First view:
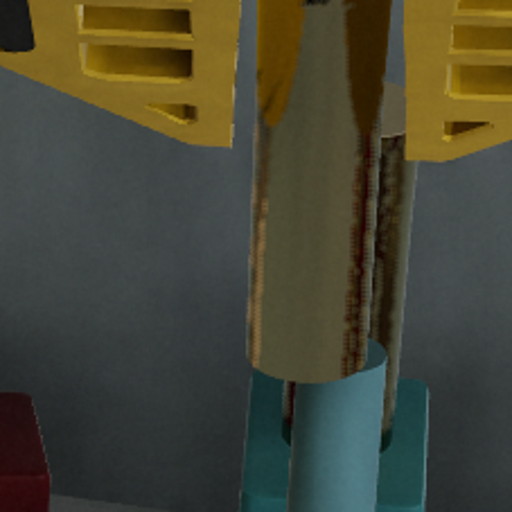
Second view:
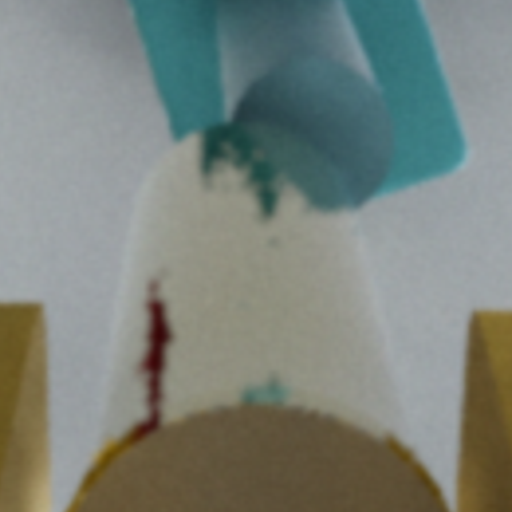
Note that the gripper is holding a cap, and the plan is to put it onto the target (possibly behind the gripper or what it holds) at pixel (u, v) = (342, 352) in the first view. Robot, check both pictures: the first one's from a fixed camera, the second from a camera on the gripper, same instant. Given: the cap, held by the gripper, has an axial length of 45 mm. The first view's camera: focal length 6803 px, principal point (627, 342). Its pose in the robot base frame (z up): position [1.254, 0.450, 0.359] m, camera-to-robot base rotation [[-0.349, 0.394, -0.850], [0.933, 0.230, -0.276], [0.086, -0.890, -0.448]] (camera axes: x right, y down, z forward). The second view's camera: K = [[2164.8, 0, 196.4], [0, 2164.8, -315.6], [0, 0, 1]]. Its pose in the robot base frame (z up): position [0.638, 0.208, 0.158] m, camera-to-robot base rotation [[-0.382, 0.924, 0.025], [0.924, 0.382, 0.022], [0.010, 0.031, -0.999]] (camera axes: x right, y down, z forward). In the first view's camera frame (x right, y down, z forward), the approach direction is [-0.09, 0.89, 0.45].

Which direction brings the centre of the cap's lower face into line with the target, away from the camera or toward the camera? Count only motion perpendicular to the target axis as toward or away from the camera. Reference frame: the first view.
Away
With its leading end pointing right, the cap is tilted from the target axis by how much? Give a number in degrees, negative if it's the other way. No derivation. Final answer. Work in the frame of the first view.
1.2
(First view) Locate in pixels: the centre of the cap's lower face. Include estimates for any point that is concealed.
(306, 355)
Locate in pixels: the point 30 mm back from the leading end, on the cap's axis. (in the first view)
(319, 92)
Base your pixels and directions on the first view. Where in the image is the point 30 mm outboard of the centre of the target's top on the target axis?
(362, 91)
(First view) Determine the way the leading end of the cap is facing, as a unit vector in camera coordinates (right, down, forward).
[-0.07, 0.89, 0.46]
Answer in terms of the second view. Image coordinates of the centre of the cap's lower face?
(244, 233)
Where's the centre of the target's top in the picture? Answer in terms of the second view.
(311, 141)
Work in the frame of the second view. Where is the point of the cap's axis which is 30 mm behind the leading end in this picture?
(252, 446)
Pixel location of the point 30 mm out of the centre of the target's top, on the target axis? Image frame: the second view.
(357, 314)
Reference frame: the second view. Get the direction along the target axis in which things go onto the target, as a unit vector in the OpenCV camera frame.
[-0.01, -0.03, 1.00]
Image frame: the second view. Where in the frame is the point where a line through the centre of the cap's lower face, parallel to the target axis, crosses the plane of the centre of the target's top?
(243, 224)
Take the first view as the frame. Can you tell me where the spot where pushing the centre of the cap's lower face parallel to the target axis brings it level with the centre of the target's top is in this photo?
(305, 370)
